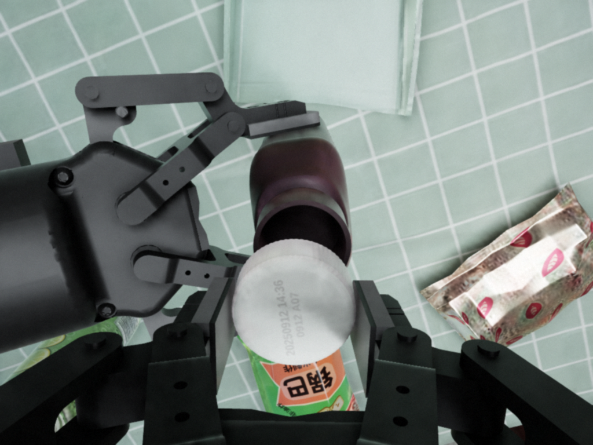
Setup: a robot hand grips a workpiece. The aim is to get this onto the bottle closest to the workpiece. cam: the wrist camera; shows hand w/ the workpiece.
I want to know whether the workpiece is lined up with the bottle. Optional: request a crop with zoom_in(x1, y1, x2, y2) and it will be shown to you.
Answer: zoom_in(180, 150, 460, 430)
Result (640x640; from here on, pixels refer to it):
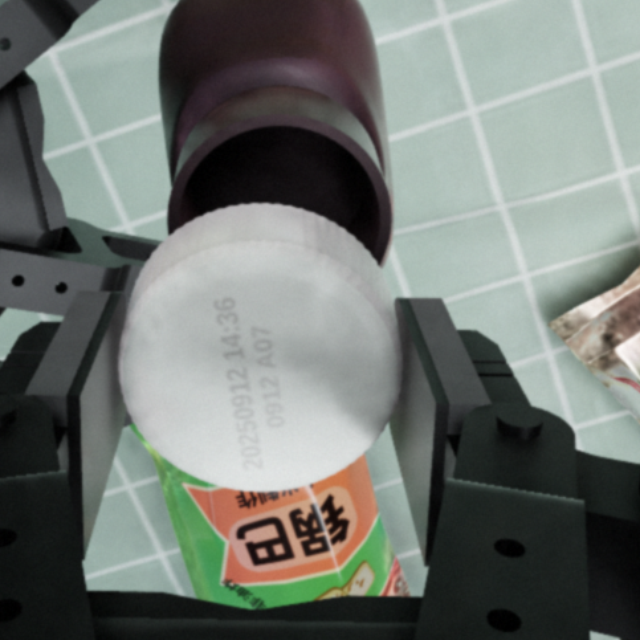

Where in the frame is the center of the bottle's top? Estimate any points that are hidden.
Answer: [279, 222]

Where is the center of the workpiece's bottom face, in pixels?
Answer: [261, 324]

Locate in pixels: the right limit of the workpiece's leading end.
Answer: [395, 323]

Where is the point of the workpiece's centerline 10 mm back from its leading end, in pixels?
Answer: [260, 358]

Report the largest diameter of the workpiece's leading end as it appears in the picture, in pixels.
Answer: 266

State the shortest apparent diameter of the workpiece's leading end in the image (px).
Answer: 234

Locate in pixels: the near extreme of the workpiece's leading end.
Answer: [260, 201]

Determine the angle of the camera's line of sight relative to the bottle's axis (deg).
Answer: 22

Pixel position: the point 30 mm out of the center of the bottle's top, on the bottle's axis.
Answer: [282, 311]

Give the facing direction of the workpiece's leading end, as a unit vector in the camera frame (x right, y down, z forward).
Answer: [0.01, -0.35, 0.94]

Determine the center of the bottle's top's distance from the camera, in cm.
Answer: 15.6 cm

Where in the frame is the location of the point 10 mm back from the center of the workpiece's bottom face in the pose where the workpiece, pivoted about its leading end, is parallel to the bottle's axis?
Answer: [261, 356]

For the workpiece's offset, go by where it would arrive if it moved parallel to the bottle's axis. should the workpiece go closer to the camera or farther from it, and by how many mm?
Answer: closer to the camera, 15.8 mm

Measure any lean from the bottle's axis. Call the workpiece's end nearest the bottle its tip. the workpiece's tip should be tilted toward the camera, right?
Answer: no

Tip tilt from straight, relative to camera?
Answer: 2° toward the camera.
